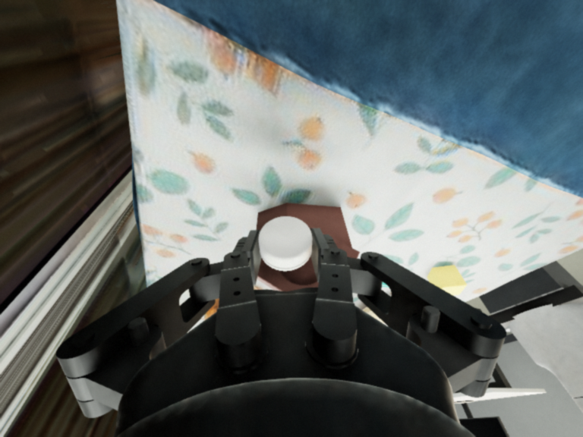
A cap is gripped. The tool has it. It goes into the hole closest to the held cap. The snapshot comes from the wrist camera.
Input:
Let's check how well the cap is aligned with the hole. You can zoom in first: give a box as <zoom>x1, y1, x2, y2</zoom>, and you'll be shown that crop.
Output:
<zoom>200, 190, 350, 340</zoom>
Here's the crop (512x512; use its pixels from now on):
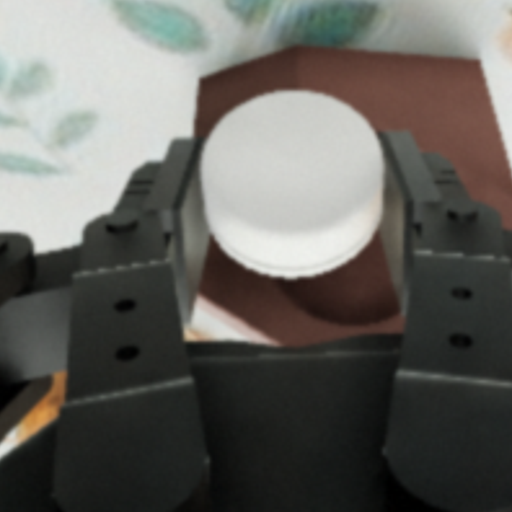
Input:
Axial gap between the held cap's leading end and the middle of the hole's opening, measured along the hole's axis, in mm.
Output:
28.8 mm
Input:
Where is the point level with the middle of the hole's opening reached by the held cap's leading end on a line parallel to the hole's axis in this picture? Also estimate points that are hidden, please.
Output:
(298, 241)
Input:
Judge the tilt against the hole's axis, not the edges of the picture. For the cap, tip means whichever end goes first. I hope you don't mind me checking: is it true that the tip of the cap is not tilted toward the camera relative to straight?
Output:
No
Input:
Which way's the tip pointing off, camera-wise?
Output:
Toward the camera.
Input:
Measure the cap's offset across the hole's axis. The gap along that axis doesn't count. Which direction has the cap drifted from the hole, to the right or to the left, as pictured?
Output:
It has drifted to the left.
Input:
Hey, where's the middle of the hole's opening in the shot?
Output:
(351, 236)
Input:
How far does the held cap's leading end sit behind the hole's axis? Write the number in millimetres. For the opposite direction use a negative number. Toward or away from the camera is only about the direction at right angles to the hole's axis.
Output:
-1.2
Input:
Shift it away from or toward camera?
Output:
Away
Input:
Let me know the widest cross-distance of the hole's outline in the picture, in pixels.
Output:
176 px
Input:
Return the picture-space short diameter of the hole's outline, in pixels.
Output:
168 px
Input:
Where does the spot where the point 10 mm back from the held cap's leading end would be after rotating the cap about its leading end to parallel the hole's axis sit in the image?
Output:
(292, 176)
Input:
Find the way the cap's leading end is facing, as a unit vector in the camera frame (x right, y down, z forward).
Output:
[0.01, 0.63, 0.77]
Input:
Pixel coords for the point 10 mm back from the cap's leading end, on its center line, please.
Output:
(292, 169)
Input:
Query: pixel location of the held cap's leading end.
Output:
(294, 196)
